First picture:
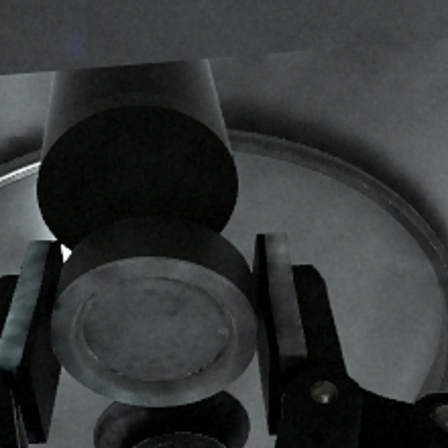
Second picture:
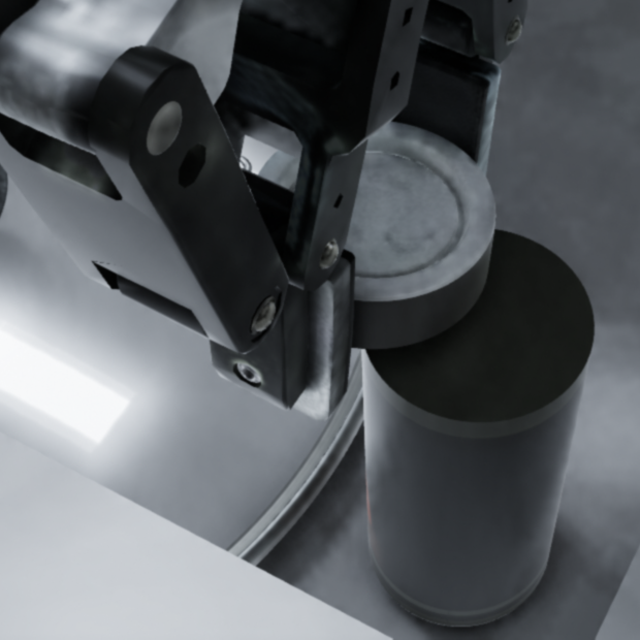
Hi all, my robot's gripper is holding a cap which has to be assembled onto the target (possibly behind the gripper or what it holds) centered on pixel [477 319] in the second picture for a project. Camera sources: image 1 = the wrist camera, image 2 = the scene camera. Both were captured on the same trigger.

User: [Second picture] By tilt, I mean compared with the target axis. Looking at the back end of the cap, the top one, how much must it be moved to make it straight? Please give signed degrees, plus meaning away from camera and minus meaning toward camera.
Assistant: -5°
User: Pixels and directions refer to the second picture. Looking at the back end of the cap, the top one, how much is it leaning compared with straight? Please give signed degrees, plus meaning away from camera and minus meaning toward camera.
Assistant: +5°
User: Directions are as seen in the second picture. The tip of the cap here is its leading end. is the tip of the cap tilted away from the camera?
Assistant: no
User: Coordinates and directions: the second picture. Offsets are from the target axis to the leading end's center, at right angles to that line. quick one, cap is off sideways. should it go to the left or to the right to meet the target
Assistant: to the right
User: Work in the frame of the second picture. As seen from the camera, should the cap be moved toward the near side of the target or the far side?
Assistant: near
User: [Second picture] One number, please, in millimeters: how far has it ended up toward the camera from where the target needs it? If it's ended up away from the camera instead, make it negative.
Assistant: -8 mm
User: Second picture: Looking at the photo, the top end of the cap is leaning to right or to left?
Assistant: right
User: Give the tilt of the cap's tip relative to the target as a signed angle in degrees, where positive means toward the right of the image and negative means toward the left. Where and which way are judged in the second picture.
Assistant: -3°
